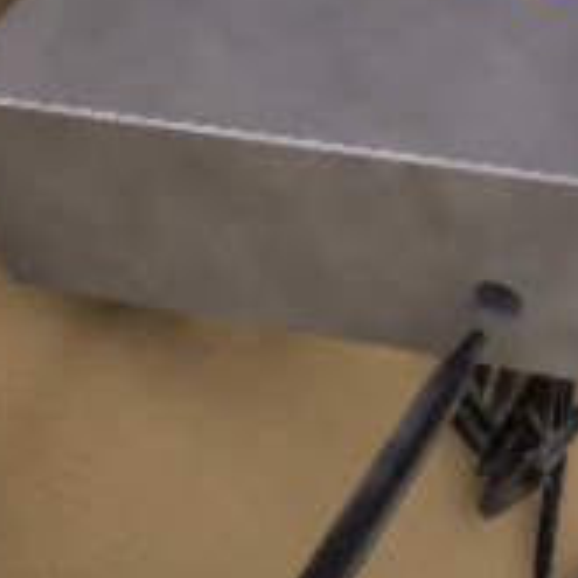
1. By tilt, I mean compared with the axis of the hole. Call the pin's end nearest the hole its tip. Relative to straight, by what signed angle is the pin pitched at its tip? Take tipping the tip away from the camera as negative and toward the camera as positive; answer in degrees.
+9°
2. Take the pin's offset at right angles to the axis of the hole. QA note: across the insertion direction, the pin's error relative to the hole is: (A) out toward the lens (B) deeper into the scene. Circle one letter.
B
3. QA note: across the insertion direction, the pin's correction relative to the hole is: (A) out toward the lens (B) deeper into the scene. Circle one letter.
A
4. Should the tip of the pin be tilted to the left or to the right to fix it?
The tip should be tilted to the left.
